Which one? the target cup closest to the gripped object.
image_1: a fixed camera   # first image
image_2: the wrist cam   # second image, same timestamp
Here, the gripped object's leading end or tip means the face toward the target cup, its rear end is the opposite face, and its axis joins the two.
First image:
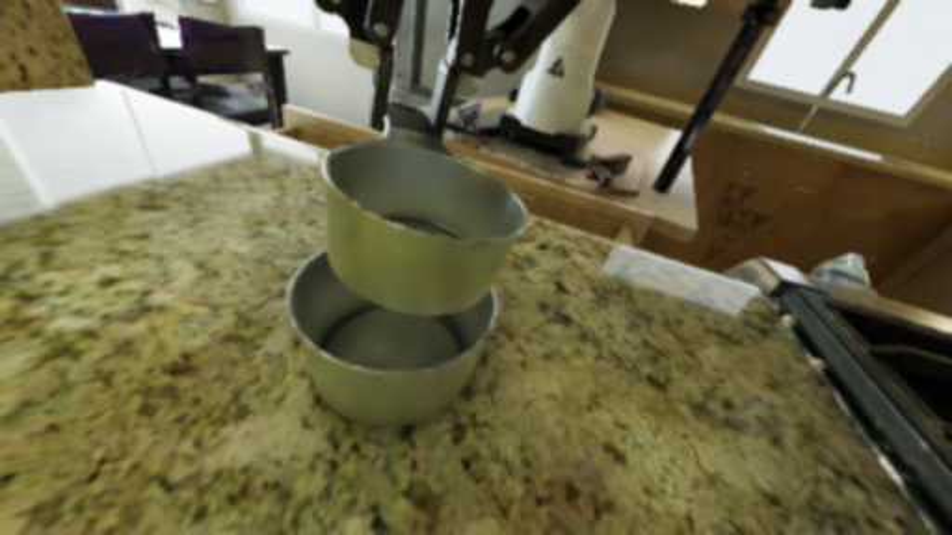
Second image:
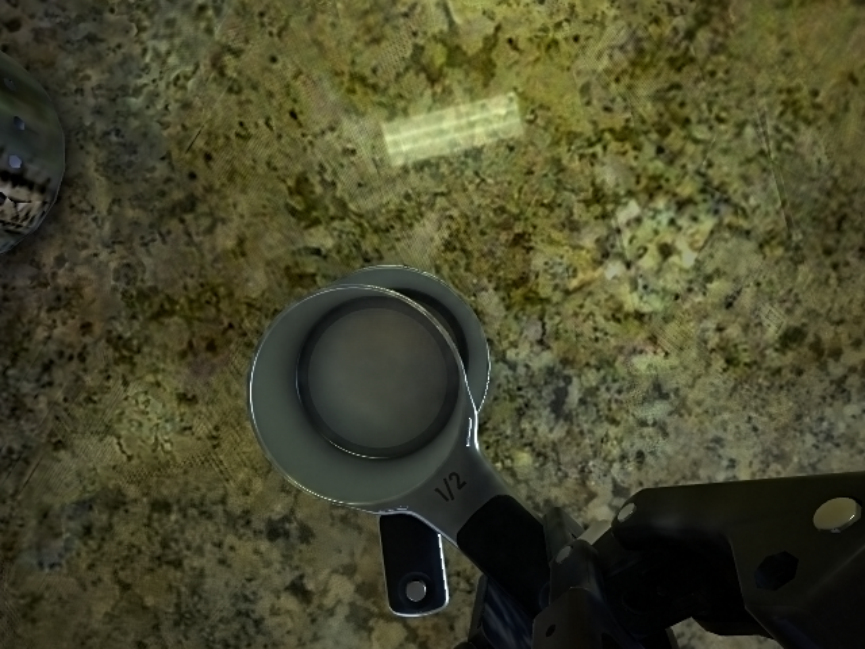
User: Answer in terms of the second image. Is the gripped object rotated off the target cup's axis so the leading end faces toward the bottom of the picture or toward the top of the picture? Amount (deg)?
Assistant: Up, 4 degrees
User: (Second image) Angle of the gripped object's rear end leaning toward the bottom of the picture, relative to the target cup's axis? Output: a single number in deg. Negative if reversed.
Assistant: 4
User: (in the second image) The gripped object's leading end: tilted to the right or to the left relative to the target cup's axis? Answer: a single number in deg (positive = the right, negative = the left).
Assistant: 5
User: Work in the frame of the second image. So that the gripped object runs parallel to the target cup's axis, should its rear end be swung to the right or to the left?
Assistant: Right
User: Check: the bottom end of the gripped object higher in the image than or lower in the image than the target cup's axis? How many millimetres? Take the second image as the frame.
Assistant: Lower, 3.8 mm
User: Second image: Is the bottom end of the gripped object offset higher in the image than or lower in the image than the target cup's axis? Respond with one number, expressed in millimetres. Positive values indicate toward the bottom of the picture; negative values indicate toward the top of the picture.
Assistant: 3.8
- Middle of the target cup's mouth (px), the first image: [400, 287]
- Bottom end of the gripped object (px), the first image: [415, 259]
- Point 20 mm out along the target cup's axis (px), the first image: [404, 250]
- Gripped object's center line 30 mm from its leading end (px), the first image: [431, 193]
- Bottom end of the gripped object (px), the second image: [377, 378]
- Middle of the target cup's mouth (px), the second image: [388, 365]
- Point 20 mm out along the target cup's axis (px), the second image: [383, 369]
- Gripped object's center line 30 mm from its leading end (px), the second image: [357, 394]
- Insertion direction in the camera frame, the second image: [0.00, 0.01, 1.00]
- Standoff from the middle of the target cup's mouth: 15.1 mm
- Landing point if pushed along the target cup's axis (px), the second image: [381, 374]
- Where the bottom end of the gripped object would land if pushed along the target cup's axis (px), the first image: [412, 286]
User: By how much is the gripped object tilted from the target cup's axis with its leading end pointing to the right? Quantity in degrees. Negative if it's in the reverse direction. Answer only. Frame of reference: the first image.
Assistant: -6
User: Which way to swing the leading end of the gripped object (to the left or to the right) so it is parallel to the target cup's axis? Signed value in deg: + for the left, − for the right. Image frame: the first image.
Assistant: -6
